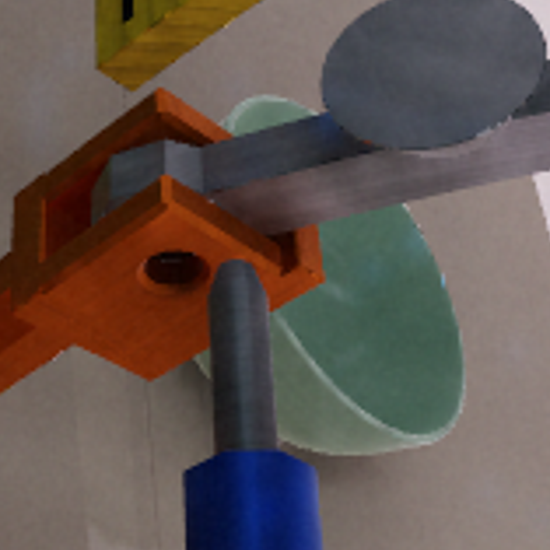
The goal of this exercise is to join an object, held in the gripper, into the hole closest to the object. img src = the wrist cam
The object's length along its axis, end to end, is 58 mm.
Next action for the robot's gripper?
Shift the object 6 mm left and 9 mm away from the camera. Then push it straight in.
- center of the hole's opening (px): (174, 272)
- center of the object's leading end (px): (235, 268)
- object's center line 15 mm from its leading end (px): (243, 392)
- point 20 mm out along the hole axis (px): (182, 427)
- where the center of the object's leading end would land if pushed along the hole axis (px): (230, 216)
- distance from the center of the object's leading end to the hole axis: 11 mm
